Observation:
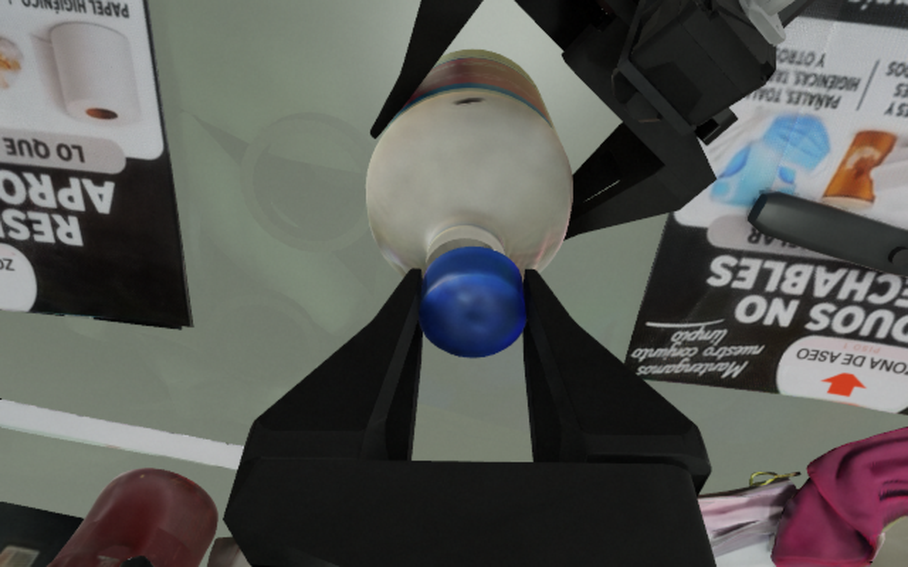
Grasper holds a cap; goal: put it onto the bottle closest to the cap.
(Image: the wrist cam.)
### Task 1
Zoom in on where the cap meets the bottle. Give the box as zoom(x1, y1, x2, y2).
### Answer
zoom(420, 220, 600, 400)
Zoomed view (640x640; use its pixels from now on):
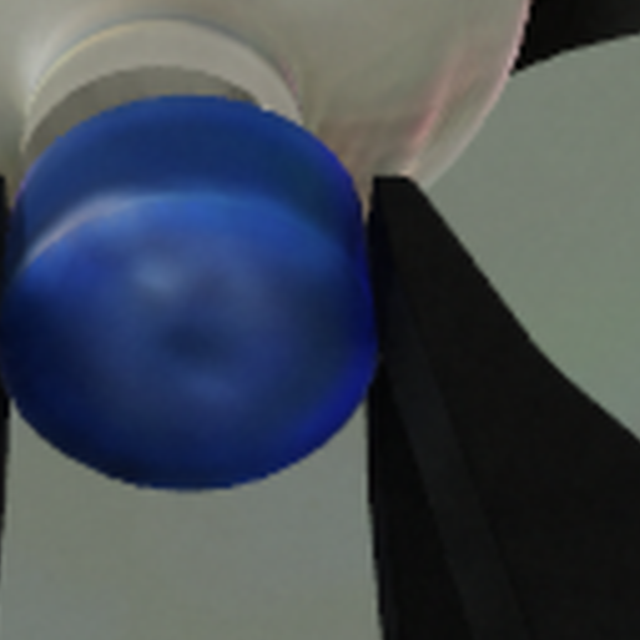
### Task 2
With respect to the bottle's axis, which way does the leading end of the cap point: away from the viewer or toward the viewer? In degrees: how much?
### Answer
toward, 9°
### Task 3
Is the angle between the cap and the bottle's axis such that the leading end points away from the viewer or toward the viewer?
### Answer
toward
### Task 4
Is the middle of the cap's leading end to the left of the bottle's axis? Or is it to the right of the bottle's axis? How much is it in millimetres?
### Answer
right, 2 mm
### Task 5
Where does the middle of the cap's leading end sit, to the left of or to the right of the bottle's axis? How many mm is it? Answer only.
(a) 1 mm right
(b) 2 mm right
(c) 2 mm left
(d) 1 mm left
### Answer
b
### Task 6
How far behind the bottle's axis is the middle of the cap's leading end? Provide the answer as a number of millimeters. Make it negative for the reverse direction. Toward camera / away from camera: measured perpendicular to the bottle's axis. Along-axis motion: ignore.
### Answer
0
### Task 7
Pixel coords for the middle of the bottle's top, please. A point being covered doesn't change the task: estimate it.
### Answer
(160, 200)
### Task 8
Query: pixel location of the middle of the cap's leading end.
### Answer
(187, 241)
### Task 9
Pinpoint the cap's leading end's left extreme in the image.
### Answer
(8, 236)
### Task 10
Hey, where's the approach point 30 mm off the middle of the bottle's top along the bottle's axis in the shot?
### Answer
(152, 404)
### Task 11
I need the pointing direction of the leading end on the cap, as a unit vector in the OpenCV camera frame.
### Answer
[0.03, -0.62, 0.78]
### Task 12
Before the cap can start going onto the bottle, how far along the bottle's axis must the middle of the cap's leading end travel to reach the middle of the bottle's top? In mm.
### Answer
7 mm
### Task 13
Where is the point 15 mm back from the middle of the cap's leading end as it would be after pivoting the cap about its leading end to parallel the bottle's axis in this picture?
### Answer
(185, 342)
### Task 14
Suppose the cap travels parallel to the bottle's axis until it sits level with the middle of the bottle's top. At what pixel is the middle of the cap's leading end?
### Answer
(188, 198)
